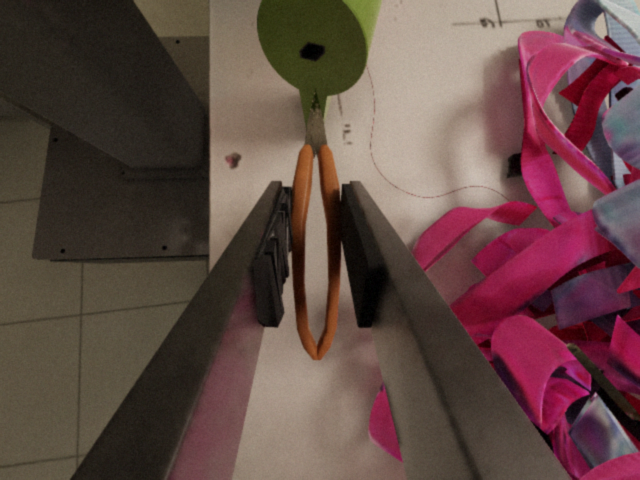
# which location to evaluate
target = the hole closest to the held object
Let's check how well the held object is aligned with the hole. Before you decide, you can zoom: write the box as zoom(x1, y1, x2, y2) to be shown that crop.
zoom(250, 30, 390, 170)
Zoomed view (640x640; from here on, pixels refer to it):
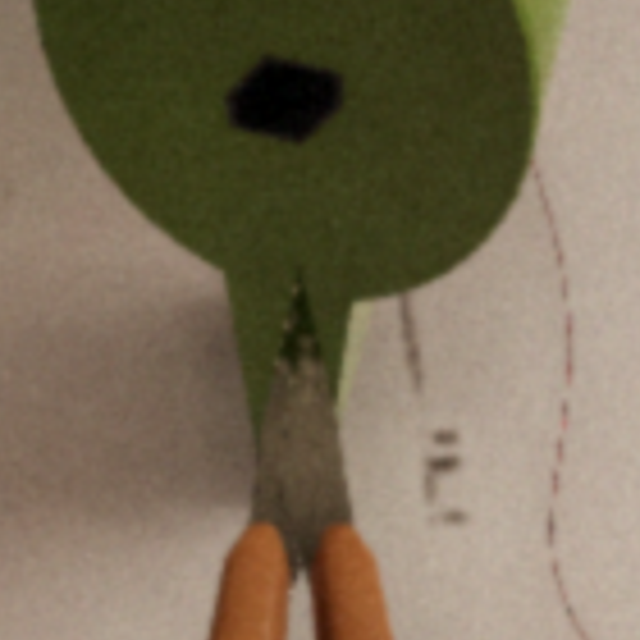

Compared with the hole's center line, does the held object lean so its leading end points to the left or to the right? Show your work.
Leading end at (298, 273)
30 mm back along its center line: (301, 580)
If it were straight, that would be at (215, 569)
The difference has a component of 85.0 px to the right
At about 11.5 px/mm, that's 85.0 / 11.5 = 7.4 mm
Its back end leans asin(7.4 / 30) = 14° that way, so its leading end points to the left
Answer: Left

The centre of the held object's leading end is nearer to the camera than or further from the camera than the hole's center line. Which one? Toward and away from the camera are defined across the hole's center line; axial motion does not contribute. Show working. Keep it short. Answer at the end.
Leading end at (298, 273), hole at (283, 101)
Gap along the axis ≈ 10.8 mm
Pushed straight in, it lands at (326, 173)
Its miss has a component of 47.6 px further from the camera
Scale that way ≈ 9.64 px/mm
Offset = 47.6 / 9.64 = 4.9 mm
Answer: Further

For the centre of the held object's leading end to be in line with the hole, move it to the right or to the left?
Left
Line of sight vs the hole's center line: 44°
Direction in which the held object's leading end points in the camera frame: [-0.01, -0.99, 0.14]
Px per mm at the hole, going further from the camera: 10.3
